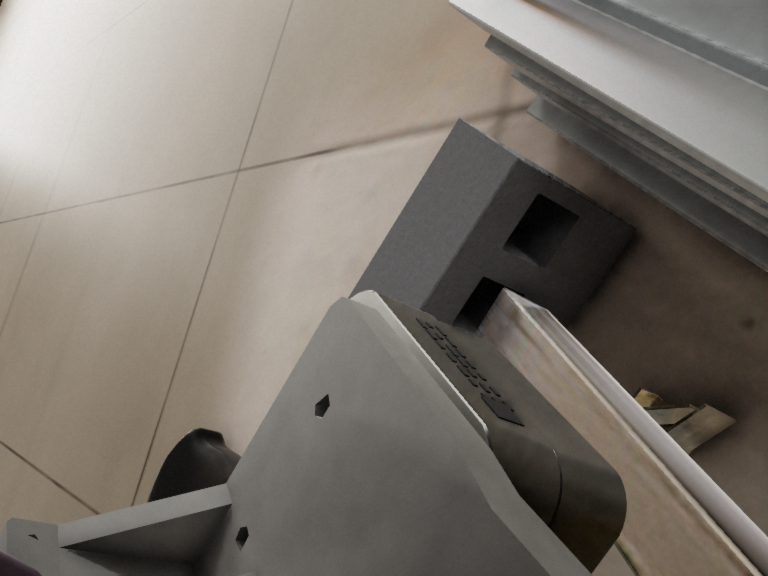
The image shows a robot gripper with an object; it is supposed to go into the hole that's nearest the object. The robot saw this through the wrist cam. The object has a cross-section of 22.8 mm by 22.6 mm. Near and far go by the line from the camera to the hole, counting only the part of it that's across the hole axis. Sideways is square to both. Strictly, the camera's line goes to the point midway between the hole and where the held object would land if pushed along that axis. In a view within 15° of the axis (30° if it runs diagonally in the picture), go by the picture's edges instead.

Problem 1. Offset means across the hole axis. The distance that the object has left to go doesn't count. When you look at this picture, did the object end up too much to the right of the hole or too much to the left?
right
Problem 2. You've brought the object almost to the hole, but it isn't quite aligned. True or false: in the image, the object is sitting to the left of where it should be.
False
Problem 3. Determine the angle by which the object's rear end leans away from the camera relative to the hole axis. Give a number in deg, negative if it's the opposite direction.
-19
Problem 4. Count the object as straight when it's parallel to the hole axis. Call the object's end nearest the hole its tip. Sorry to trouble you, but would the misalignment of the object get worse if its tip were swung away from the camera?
Yes
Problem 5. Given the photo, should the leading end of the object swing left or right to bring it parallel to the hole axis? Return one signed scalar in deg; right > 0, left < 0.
-3
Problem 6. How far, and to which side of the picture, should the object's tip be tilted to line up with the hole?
3° to the left
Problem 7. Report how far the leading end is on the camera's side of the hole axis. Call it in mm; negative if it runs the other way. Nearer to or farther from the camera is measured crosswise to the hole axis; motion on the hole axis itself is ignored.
-6.4
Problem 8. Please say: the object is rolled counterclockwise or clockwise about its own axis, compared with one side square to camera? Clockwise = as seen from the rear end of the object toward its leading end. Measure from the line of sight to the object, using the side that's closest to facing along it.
Counterclockwise
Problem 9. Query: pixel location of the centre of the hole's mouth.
[487, 312]
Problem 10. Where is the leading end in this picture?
[511, 323]
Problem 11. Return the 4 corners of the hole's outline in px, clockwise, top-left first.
[483, 276], [526, 295], [491, 345], [448, 328]
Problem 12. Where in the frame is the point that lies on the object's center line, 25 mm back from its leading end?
[531, 347]
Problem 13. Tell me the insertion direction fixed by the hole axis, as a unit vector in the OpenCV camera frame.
[-0.40, -0.48, 0.78]
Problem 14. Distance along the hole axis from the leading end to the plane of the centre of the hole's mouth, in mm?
7.5 mm
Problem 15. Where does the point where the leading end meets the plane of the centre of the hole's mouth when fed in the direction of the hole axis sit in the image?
[502, 313]
